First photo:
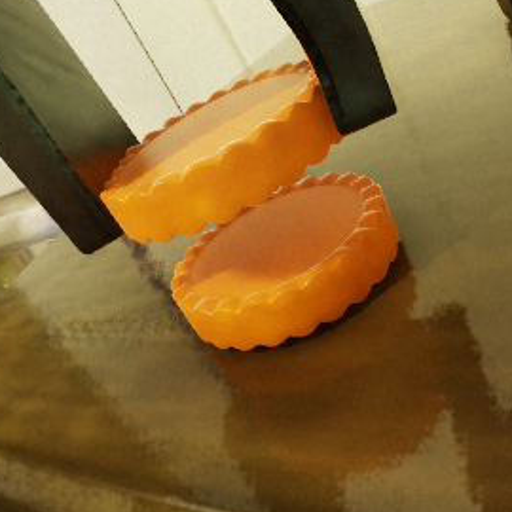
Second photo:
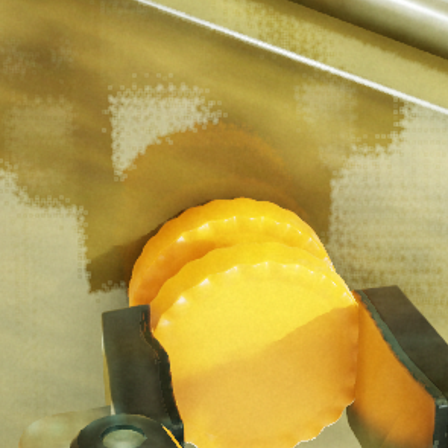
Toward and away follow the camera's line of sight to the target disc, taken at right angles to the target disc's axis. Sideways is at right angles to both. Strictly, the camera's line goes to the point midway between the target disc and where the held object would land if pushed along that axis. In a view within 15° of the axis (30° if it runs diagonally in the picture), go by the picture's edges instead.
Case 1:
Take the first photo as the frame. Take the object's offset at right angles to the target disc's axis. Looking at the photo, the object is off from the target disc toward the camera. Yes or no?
Yes
